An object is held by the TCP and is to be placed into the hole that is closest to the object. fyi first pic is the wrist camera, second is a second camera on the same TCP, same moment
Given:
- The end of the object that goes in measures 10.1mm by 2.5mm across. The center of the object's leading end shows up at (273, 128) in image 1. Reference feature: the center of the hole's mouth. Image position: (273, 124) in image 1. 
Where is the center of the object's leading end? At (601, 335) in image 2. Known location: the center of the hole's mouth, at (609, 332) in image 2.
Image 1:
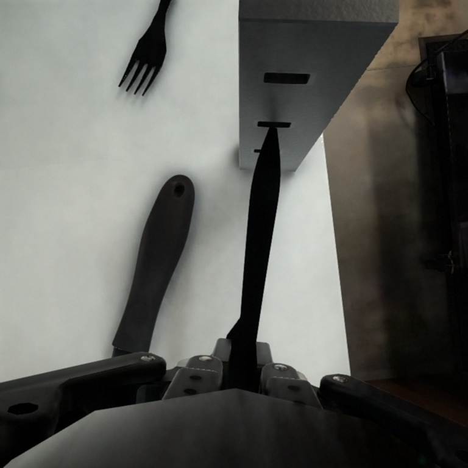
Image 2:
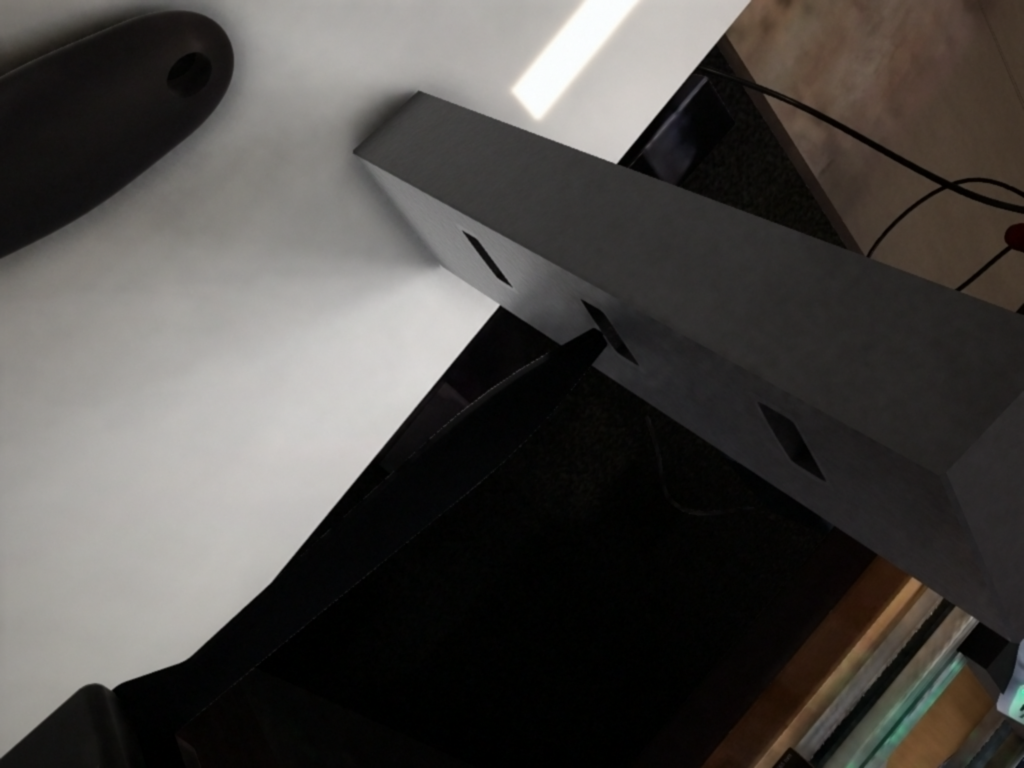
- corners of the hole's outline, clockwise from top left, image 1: (257, 121), (291, 122), (289, 128), (257, 126)
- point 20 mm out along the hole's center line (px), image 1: (272, 167)
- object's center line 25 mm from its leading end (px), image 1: (266, 180)
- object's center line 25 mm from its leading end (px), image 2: (496, 427)
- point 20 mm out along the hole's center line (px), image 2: (529, 410)
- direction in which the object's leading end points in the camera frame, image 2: [0.75, -0.64, 0.17]
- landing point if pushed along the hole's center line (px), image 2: (606, 330)
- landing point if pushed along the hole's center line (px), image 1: (273, 125)

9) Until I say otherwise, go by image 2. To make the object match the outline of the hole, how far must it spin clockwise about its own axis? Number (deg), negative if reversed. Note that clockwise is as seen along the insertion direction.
0

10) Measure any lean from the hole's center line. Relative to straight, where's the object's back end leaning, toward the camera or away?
It's leaning toward the camera.

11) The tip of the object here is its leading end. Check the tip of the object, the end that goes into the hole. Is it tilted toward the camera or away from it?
Away from it

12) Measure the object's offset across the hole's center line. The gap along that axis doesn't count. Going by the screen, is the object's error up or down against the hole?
The error is up on the screen.
